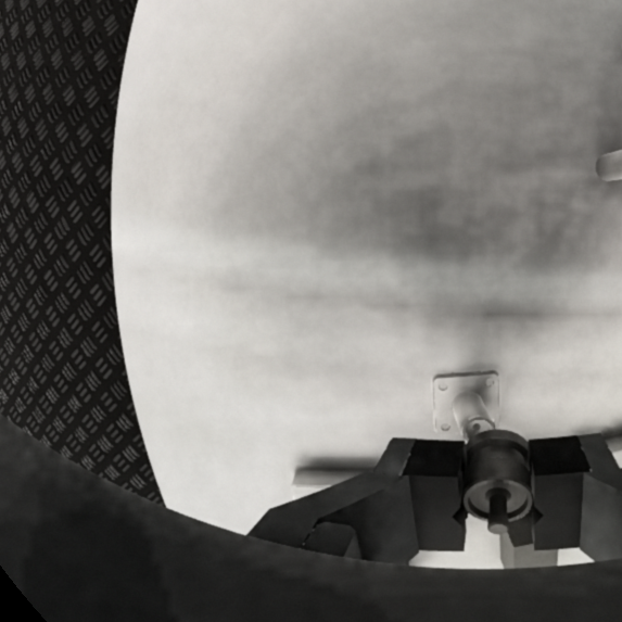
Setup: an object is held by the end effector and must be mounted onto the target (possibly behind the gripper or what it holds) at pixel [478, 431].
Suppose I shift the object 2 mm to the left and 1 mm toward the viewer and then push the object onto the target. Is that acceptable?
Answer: No. Tilt the object's rear end 15 degrees to the right and 3 degrees toward the viewer, pivoting on its leading end. Then make that move, and guide it straight on.
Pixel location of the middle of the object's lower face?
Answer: [497, 453]
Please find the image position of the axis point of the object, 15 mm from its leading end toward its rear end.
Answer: [498, 502]
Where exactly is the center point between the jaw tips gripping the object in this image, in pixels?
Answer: [497, 465]
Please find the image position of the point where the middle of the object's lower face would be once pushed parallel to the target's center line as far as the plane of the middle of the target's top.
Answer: [486, 430]
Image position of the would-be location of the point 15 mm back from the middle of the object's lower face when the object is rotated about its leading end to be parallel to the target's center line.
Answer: [517, 492]
